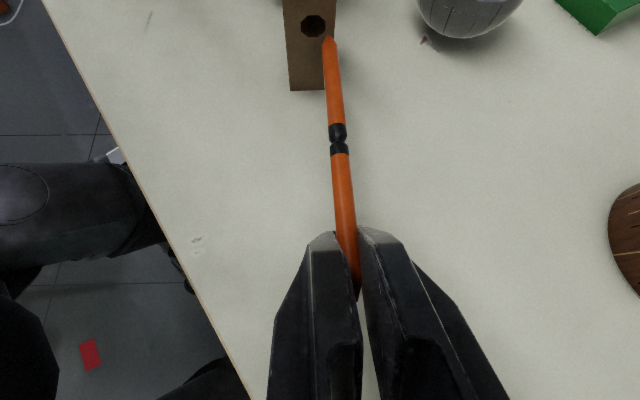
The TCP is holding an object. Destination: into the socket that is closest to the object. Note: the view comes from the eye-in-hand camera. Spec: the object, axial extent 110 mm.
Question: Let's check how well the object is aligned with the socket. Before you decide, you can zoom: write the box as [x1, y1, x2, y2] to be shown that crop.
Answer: [260, 0, 370, 110]
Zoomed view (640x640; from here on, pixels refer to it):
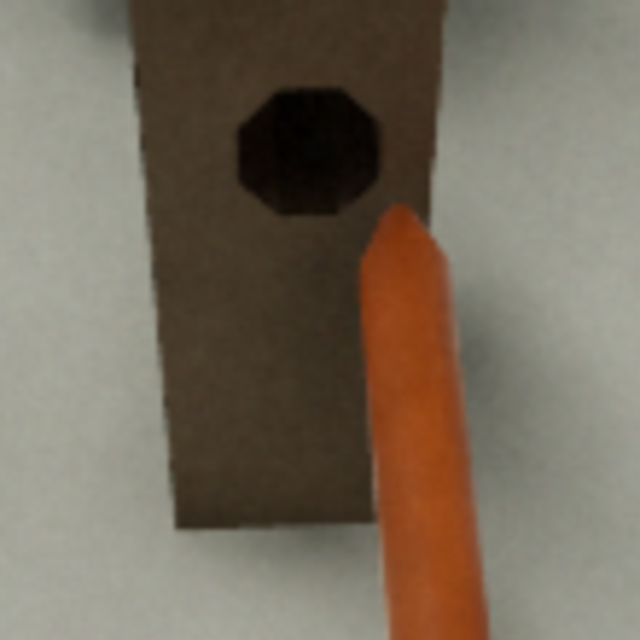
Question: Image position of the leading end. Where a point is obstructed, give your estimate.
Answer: [398, 220]
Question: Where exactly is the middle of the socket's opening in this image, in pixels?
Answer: [309, 154]
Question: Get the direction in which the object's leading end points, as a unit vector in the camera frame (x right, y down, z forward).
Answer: [-0.05, -0.90, 0.43]
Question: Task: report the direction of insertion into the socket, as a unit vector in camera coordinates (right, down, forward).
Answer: [-0.07, -0.93, 0.36]
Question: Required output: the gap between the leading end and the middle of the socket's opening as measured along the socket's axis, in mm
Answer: 3 mm
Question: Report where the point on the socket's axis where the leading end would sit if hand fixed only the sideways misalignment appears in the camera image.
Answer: [311, 182]
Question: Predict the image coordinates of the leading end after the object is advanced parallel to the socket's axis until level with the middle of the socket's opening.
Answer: [395, 193]
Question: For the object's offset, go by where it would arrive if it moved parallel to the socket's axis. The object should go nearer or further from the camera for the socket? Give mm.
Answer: Nearer, 4 mm.
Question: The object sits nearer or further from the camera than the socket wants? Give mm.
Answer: Further, 4 mm.
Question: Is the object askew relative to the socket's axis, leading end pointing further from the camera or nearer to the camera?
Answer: further
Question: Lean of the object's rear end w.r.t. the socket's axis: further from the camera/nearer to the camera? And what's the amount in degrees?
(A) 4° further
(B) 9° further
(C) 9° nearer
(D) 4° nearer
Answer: D
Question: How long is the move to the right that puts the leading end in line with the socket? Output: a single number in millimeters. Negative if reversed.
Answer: -6
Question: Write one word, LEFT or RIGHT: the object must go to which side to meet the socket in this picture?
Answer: LEFT
